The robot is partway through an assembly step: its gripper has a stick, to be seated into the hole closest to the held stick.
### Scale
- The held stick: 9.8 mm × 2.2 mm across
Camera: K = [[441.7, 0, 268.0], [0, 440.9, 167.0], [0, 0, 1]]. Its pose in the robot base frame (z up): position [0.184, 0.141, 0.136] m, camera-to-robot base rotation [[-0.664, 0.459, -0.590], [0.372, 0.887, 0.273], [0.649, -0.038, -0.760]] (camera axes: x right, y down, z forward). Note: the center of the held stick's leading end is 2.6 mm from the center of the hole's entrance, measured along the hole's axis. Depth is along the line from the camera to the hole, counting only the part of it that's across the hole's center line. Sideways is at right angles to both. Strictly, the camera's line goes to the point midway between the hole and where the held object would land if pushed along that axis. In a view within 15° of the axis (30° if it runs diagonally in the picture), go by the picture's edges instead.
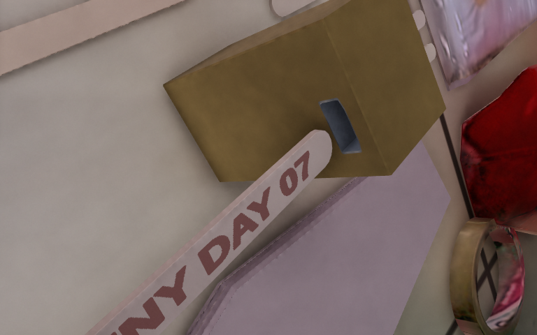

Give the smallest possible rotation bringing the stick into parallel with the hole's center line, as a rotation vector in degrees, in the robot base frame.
[0, 0, 0]
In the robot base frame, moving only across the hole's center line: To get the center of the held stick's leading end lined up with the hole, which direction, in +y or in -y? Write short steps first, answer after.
Move down in the image ≈ -0.1 mm, along [-0.10, 0.89, 0.45]
Move away from the camera ≈ -3.6 mm, along [-0.05, 0.45, -0.89]
y: -0.1 × 0.89 + -3.6 × 0.45 = -1.7 mm
Answer: -y
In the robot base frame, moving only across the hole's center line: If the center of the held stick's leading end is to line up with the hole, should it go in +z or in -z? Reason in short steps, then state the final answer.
Move down in the image ≈ -0.1 mm, along [-0.10, 0.89, 0.45]
Move away from the camera ≈ -3.6 mm, along [-0.05, 0.45, -0.89]
z: -0.1 × 0.45 + -3.6 × -0.89 = 3.2 mm
Answer: +z
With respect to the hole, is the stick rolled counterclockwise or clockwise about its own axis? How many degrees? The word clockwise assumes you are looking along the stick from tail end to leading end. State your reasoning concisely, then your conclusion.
Across its leading end, its midline runs from (324, 127) to (331, 152)
Matched to the hole, that would run from (322, 127) to (334, 152)
So it's rolled about 13° clockwise
Answer: 13° clockwise
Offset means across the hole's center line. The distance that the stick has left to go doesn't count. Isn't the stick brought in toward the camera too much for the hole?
No
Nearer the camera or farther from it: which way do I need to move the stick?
Nearer the camera.
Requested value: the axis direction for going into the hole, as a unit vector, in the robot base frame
[-0.99, -0.11, 0.00]
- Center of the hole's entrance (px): (340, 127)
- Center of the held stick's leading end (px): (328, 139)
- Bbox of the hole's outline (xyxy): [319, 99, 362, 152]
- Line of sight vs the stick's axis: 48°
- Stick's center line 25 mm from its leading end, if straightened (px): (265, 199)
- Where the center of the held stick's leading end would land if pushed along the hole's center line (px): (333, 134)
